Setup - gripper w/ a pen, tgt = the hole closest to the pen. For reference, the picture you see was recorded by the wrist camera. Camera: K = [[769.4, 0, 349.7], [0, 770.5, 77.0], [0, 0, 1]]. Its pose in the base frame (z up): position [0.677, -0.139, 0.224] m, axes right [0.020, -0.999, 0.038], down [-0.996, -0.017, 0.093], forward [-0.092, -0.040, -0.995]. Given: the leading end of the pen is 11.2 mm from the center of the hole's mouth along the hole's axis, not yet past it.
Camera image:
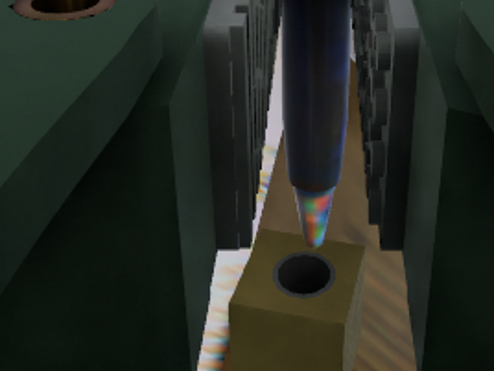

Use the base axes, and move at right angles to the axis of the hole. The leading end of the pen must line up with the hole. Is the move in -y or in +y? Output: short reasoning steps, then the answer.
Move right ≈ -1.9 mm, along [0.01, -1.00, -0.01]
Move away from the camera ≈ 3.7 mm, along [0.43, 0.01, -0.90]
y: -1.9 × -1.0 + 3.7 × 0.01 = 1.9 mm
So: +y

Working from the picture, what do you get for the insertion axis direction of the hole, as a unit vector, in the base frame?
[-0.90, 0.00, -0.43]

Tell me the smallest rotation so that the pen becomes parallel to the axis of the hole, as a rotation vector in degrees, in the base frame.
[0, -1, 0]

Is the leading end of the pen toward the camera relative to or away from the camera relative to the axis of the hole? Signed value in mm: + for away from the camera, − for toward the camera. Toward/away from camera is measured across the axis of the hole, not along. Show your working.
Leading end at (313,247), hole at (304,274)
Gap along the axis ≈ 11.2 mm
Pushed straight in, it lands at (312,286)
Its miss has a component of 12.9 px toward the camera
Scale that way ≈ 3.48 px/mm
Offset = 12.9 / 3.48 = 3.7 mm
So: -3.7

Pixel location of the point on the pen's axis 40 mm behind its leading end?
(315,78)

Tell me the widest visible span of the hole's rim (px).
53 px

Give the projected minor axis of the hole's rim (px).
39 px

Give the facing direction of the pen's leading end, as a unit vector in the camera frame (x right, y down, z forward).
[-0.03, 0.87, 0.50]

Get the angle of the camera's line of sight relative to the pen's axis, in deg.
47 degrees

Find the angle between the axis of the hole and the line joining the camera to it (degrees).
45 degrees

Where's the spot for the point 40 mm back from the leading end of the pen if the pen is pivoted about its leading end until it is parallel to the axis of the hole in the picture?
(315,80)
